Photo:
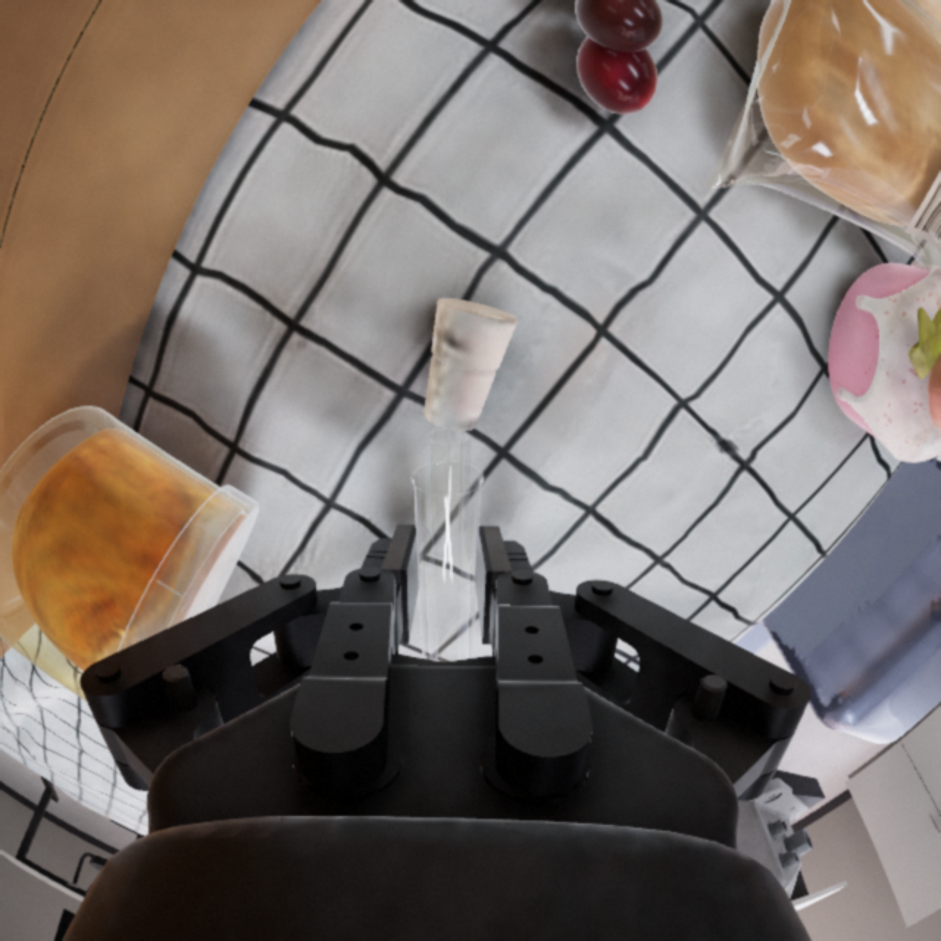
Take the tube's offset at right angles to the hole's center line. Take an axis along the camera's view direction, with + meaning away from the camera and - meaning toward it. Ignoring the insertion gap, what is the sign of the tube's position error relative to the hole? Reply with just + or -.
-

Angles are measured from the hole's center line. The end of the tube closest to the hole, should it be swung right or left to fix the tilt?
It should be swung right.

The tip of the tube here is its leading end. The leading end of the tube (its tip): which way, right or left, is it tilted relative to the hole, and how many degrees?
Left, 13°
